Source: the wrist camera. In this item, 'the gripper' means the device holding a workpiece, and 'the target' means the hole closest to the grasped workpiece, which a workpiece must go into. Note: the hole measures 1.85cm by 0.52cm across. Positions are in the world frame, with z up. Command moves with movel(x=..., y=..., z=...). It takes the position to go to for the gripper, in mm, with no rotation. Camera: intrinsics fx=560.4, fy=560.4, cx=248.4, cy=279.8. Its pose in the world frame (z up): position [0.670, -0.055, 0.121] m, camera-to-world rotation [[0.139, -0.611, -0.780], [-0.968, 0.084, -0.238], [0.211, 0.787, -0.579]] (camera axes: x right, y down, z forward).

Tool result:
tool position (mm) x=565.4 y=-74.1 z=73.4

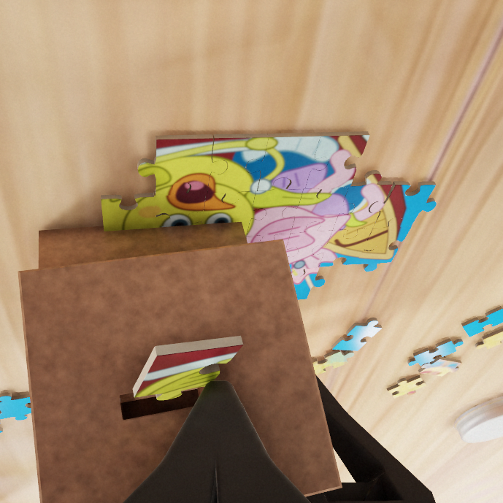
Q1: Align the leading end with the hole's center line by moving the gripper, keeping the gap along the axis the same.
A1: movel(x=565.4, y=-74.3, z=73.3)
